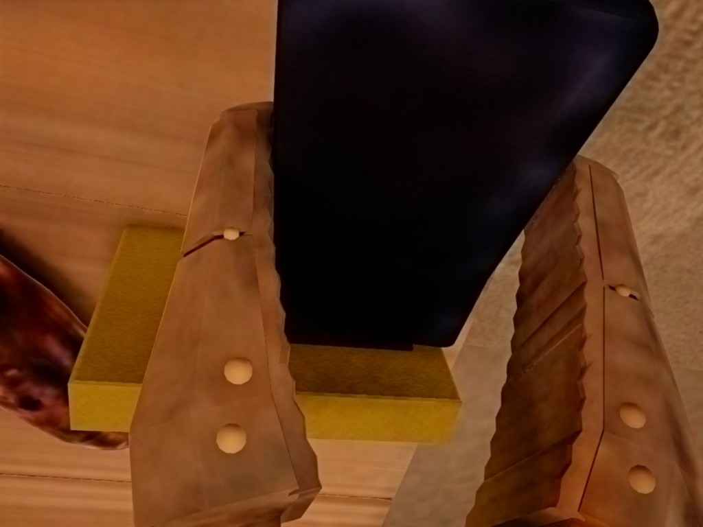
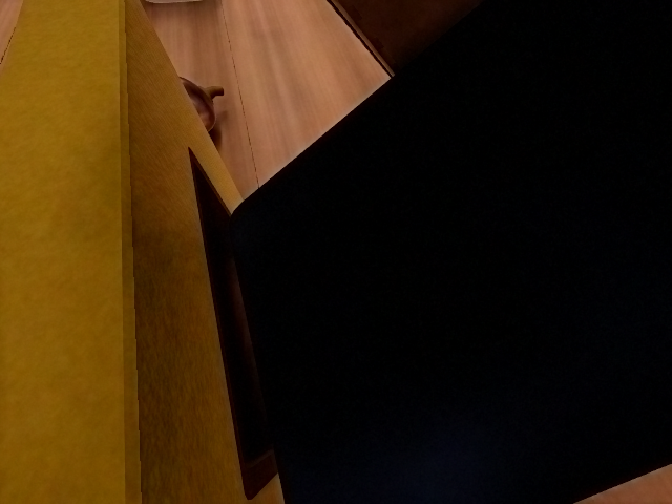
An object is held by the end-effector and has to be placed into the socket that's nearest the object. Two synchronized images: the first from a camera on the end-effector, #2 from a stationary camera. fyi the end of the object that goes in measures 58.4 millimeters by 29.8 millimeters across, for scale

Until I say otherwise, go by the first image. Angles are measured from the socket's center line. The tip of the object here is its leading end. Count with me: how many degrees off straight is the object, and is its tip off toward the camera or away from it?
27 degrees, away from the camera.

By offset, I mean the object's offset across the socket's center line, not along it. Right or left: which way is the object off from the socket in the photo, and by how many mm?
Right, 18 mm

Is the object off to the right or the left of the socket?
It's off to the right.

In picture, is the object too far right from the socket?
Yes

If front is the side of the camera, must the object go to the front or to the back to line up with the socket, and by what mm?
To the back, 3 mm.

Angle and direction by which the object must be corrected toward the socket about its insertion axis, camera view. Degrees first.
7° counterclockwise
